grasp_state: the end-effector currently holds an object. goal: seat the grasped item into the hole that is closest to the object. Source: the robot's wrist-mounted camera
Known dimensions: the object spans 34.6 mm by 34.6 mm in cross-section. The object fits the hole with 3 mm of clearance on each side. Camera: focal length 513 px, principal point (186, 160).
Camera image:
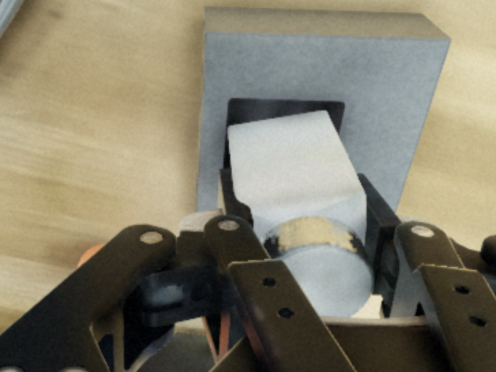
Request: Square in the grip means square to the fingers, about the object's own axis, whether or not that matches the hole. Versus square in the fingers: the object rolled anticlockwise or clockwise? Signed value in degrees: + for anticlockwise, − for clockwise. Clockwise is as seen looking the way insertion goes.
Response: +12
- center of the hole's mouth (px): (279, 149)
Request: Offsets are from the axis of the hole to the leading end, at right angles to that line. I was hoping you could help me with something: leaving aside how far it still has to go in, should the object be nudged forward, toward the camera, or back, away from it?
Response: forward
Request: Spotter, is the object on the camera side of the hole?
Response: No
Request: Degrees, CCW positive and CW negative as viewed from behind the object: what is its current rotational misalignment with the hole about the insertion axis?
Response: 13°
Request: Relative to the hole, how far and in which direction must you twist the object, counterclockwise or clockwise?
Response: Twist it 13° clockwise.
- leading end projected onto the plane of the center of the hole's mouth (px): (280, 154)
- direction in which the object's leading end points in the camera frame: [0.02, -0.54, 0.84]
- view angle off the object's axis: 33°
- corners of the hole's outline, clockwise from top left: (228, 97), (346, 101), (325, 195), (220, 192)
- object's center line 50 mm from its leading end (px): (305, 252)
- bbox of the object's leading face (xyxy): [226, 108, 331, 202]
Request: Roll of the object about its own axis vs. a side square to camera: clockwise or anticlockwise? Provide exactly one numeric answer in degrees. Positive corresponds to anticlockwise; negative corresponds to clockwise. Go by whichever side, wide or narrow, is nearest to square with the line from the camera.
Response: -6
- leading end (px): (281, 158)
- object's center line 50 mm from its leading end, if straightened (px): (305, 254)
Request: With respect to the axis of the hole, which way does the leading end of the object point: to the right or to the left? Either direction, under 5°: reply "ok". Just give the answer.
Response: ok
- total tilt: 1°
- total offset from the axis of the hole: 2 mm
